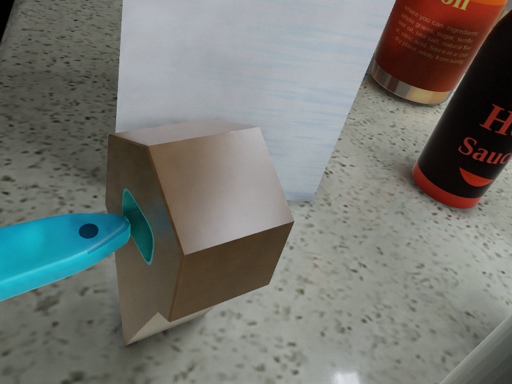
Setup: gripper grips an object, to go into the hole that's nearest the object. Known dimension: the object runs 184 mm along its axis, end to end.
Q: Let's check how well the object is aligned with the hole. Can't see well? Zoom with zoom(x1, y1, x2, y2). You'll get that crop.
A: zoom(0, 90, 230, 320)
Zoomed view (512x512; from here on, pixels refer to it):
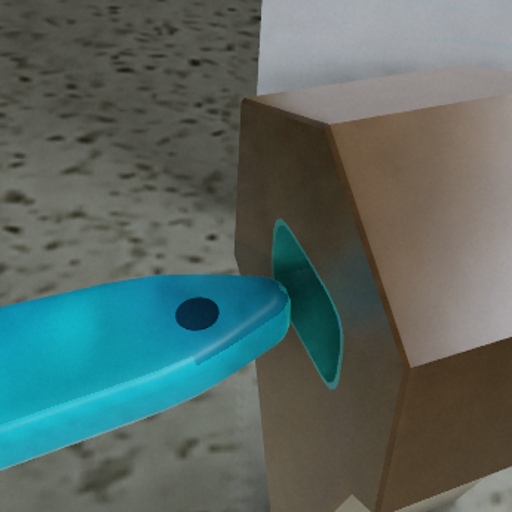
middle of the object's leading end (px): (288, 303)
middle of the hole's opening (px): (305, 302)
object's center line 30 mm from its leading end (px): (31, 375)
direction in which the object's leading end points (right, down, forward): [0.83, -0.23, 0.50]
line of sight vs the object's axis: 75°
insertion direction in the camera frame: [0.82, -0.21, 0.53]
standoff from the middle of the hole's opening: 3 mm
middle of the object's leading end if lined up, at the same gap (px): (284, 307)
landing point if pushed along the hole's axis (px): (309, 298)
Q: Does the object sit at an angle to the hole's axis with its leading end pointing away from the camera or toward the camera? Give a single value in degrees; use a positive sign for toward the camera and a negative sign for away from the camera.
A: 2
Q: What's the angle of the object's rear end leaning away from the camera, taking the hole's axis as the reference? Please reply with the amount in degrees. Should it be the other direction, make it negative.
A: 2
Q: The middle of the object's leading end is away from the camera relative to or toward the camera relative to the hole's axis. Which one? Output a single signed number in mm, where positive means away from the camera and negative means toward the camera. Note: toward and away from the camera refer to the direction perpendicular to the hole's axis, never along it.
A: -2
